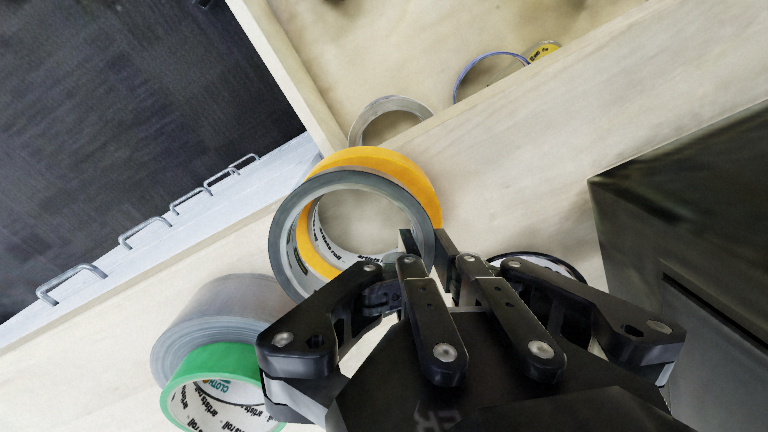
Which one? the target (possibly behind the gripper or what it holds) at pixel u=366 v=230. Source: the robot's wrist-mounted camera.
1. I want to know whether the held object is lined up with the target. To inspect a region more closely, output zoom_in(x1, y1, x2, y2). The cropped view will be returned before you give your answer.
zoom_in(240, 20, 580, 360)
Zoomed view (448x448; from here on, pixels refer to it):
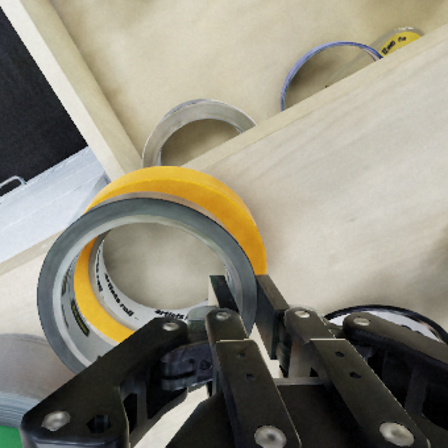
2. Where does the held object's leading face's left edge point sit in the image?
(52, 279)
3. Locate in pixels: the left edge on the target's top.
(64, 268)
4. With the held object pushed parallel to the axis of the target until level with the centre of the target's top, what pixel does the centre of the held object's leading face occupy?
(153, 273)
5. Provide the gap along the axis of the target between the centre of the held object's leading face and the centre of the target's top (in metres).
0.0142
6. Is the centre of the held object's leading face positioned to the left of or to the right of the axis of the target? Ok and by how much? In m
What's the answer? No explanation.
0.0073 m left
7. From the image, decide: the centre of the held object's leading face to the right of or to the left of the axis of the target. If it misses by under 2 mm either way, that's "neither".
left
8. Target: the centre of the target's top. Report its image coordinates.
(166, 277)
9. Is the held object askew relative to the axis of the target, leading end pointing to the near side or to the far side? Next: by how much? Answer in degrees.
10.3° to the far side
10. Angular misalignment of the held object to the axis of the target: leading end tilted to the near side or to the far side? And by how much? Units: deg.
10.3° to the far side
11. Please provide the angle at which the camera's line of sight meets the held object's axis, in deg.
21.7
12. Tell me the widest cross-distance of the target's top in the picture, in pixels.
203
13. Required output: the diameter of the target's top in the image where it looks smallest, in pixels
175
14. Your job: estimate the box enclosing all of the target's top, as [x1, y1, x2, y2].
[64, 178, 266, 354]
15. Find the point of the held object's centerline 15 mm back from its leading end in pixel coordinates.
(150, 299)
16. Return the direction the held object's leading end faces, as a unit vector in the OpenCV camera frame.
[-0.06, -0.29, 0.95]
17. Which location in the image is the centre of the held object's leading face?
(151, 287)
